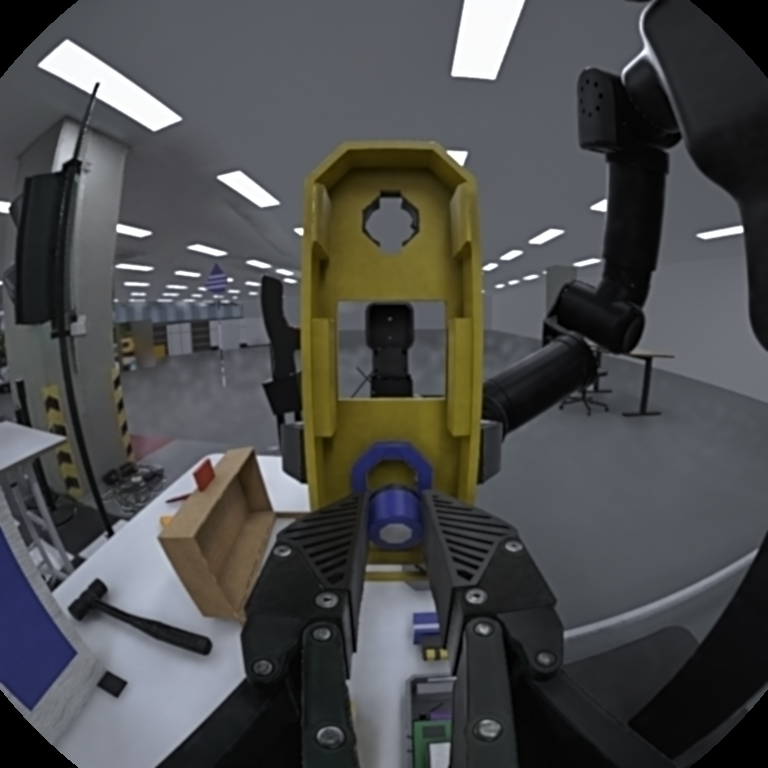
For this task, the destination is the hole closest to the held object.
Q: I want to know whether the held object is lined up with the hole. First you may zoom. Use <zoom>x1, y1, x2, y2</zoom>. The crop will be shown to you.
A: <zoom>330, 450, 440, 560</zoom>
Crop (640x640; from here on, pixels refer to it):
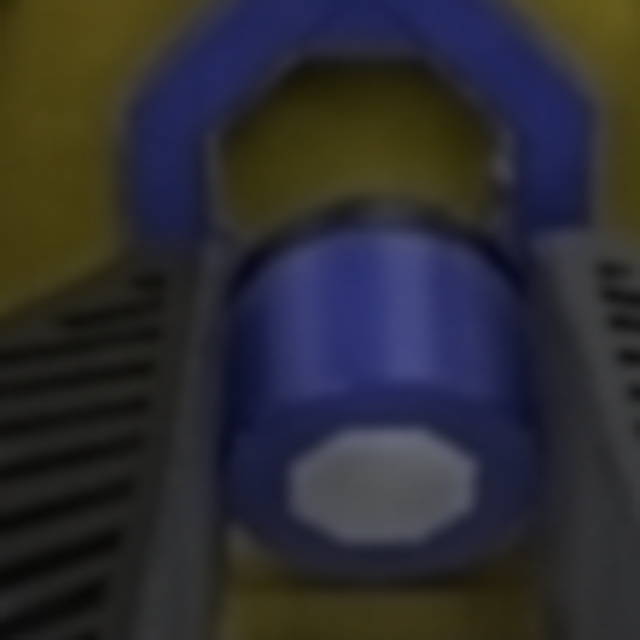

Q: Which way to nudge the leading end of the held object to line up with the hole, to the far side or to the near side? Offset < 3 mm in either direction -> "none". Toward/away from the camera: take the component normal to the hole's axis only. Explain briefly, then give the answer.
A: Leading end at x=373, y=284, hole at x=360, y=200
Gap along the axis ≈ 7.3 mm
Pushed straight in, it lands at x=370, y=243
Its miss has a component of 43.4 px to the far side
Scale that way ≈ 11.67 px/mm
Offset = 43.4 / 11.67 = 3.7 mm
So: Near side

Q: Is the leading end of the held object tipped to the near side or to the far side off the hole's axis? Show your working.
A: If it were straight, the held object would be seen about 26° from end-on
It's seen about 46° from end-on
Its rear end leans 46 - 26 = 20° to the far side, so its leading end points to the near side
So: Near side
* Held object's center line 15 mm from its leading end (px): x=380, y=437
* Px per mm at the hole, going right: 13.1
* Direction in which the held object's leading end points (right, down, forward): [-0.01, -0.44, 0.90]
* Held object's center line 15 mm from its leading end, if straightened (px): x=378, y=381
